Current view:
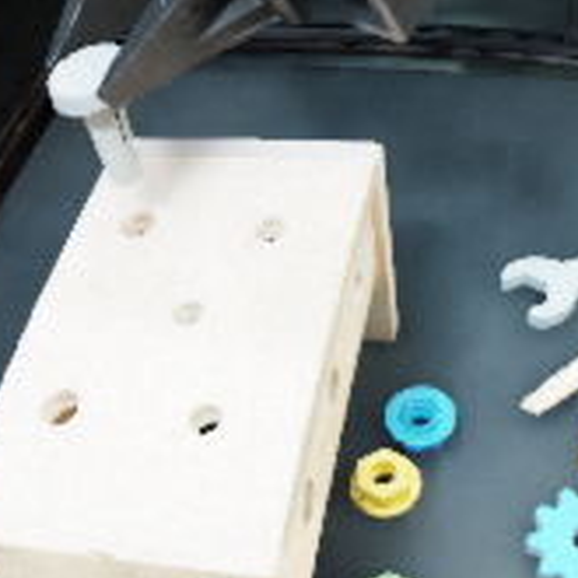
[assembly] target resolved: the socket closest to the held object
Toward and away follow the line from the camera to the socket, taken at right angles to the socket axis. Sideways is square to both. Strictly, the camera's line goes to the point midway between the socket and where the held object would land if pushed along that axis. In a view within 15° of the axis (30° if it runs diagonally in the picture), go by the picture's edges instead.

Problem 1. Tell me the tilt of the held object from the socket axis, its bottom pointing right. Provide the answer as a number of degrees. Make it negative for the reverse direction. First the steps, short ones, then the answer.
Bottom at (127, 175)
50 mm back along its center line: (91, 78)
If it were straight, that would be at (94, 77)
The difference has a component of 2.8 px left
At about 2.69 px/mm, that's 2.8 / 2.69 = 1.0 mm
Its top leans asin(1.0 / 50) = 1° that way, so its bottom points right
Answer: 1
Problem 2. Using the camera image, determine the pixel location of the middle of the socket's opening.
(136, 223)
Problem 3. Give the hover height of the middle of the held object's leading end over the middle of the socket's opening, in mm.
25.7
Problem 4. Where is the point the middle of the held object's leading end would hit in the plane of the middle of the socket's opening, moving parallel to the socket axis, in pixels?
(142, 219)
